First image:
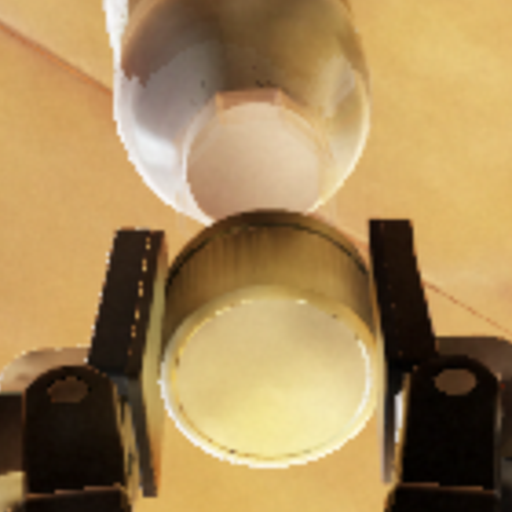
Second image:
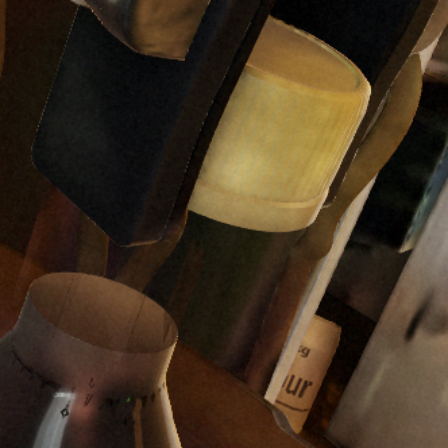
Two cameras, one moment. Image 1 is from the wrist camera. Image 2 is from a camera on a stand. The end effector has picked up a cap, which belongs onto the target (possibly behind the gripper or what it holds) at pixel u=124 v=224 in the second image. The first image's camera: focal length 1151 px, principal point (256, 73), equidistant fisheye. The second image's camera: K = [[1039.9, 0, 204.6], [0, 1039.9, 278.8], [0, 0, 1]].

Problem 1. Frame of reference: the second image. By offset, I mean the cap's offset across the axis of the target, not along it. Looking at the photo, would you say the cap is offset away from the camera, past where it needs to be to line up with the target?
No
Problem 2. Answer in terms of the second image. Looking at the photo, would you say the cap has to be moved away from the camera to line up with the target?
Yes
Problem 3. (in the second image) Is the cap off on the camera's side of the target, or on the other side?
the camera's side
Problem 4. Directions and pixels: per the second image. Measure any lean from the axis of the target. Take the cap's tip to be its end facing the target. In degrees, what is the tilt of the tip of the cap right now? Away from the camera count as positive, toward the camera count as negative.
+5°
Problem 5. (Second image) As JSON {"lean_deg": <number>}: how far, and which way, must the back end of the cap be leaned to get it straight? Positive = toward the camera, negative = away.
{"lean_deg": -5}
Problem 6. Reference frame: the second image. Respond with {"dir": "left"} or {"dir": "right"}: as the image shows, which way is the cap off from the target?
{"dir": "right"}
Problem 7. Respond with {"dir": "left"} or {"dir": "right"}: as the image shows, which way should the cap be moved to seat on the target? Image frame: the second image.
{"dir": "left"}
